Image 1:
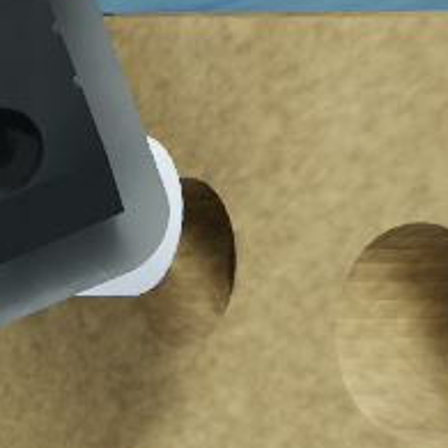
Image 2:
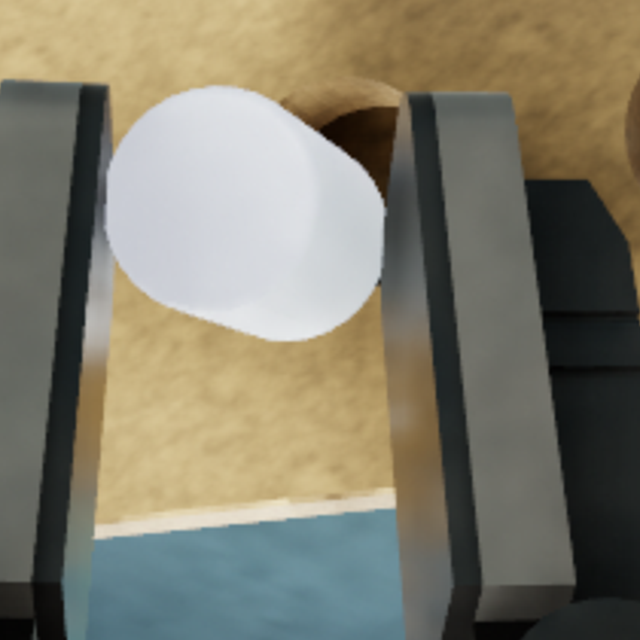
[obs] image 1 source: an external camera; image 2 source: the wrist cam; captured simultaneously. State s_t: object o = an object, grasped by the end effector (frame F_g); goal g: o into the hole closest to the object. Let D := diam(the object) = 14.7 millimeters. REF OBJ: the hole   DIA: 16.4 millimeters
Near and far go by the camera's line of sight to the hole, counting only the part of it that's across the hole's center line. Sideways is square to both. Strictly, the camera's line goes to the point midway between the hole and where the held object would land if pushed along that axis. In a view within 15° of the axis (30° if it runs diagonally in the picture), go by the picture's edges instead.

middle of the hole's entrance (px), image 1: (181, 263)
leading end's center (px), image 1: (138, 215)
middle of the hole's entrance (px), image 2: (341, 184)
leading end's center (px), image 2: (291, 240)
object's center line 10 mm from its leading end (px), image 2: (250, 219)
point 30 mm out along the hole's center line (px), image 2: (214, 107)
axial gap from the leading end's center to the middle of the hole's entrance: 0.7 cm
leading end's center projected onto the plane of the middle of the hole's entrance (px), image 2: (317, 252)
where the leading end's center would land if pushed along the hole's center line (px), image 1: (202, 216)

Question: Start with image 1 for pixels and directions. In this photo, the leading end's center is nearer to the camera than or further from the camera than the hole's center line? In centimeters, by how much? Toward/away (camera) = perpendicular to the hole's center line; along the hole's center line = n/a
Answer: 0.3 cm nearer

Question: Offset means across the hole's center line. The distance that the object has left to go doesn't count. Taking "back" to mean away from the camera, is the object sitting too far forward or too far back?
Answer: too far forward

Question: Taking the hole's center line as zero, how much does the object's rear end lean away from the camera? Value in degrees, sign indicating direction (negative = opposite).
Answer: 0.6

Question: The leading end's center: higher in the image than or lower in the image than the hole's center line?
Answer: higher

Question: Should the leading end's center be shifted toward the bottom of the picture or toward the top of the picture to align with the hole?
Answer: down

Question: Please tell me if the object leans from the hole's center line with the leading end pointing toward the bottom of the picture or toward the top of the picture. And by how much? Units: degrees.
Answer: 0.3 deg up
